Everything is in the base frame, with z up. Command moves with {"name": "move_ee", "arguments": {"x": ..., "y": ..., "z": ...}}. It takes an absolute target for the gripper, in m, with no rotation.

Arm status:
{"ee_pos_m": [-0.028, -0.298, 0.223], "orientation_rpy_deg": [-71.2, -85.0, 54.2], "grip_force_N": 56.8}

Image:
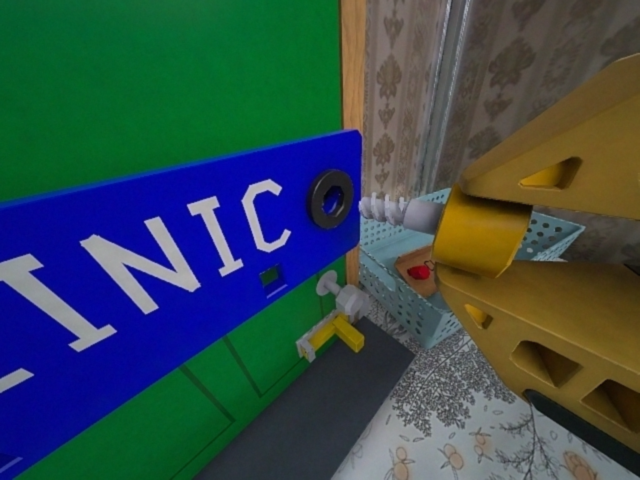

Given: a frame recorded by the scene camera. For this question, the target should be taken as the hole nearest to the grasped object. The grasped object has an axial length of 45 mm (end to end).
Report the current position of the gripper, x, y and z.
[-0.028, -0.298, 0.223]
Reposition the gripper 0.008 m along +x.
{"name": "move_ee", "arguments": {"x": -0.020, "y": -0.298, "z": 0.223}}
